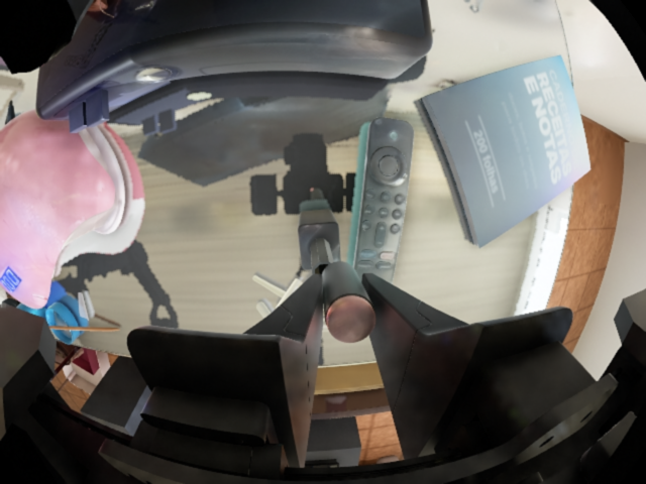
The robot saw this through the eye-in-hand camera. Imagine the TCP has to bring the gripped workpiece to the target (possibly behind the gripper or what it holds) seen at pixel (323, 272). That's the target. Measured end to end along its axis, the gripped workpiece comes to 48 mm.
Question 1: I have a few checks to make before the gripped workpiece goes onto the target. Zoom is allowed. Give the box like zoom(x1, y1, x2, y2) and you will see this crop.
zoom(250, 220, 380, 350)
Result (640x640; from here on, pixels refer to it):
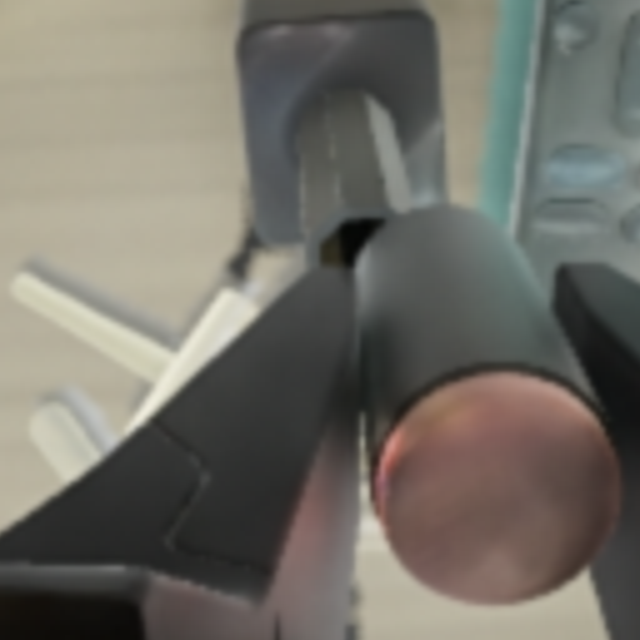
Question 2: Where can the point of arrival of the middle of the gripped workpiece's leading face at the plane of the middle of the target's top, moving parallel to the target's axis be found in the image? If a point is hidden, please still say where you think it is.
(427, 240)
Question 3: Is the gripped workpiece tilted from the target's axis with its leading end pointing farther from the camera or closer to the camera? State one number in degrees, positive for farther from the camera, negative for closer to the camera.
10
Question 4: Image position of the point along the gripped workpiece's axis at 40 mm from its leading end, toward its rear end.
(490, 462)
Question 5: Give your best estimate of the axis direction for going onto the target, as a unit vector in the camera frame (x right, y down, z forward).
[-0.06, -0.31, 0.95]
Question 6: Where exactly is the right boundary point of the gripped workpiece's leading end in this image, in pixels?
(528, 270)
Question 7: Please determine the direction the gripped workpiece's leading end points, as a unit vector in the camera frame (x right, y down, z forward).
[-0.02, -0.16, 0.99]
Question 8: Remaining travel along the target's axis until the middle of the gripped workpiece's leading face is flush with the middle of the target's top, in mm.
11.7 mm
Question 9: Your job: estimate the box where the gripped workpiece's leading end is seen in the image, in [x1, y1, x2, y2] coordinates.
[351, 203, 529, 373]
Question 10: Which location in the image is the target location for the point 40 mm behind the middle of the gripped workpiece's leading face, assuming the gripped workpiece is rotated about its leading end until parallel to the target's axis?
(510, 542)
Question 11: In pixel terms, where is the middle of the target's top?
(364, 259)
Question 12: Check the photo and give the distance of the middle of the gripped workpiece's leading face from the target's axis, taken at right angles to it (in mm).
6.8 mm
